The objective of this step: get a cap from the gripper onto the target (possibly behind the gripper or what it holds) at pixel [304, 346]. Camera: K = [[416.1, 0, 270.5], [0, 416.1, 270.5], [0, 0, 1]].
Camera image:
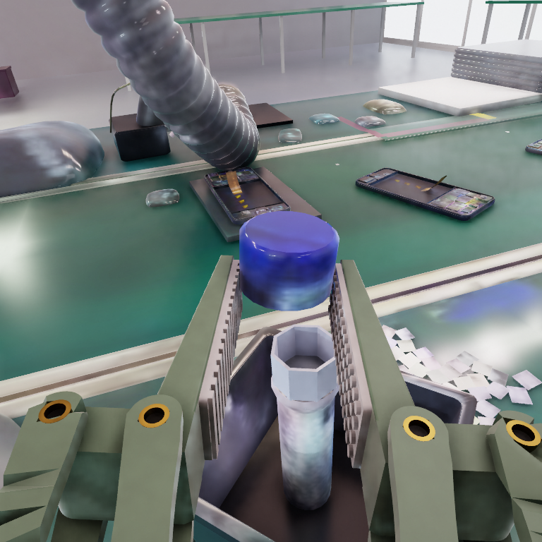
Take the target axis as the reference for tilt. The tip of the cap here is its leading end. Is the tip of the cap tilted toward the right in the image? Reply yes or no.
no

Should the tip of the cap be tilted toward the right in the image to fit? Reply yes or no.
yes

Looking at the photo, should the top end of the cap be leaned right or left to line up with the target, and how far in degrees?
Left, 6°

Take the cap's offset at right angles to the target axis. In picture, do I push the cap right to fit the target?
Yes

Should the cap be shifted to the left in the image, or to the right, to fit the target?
It should be shifted to the right.

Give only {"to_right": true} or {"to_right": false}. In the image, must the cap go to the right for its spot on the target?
{"to_right": true}
